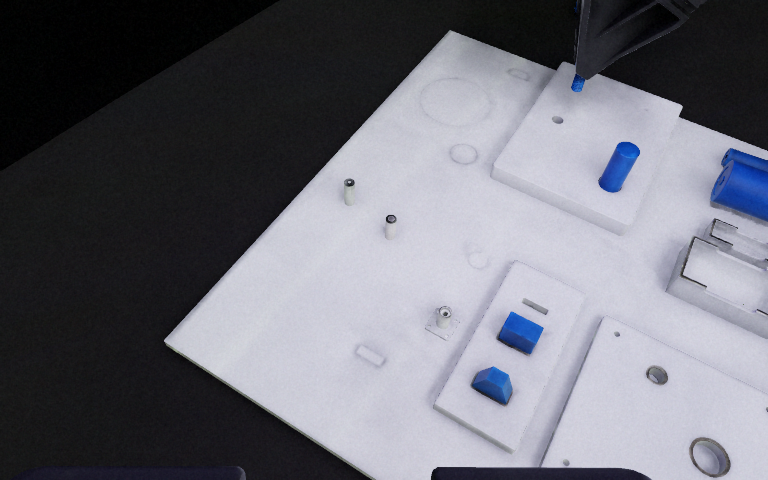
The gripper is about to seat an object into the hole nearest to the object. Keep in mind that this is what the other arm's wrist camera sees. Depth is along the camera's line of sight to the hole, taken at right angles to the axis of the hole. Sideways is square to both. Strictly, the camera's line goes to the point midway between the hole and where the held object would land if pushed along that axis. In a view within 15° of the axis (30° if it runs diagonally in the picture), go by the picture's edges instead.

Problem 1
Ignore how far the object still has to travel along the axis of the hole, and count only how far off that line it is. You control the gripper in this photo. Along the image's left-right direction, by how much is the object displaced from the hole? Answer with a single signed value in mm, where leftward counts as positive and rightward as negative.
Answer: -5 mm
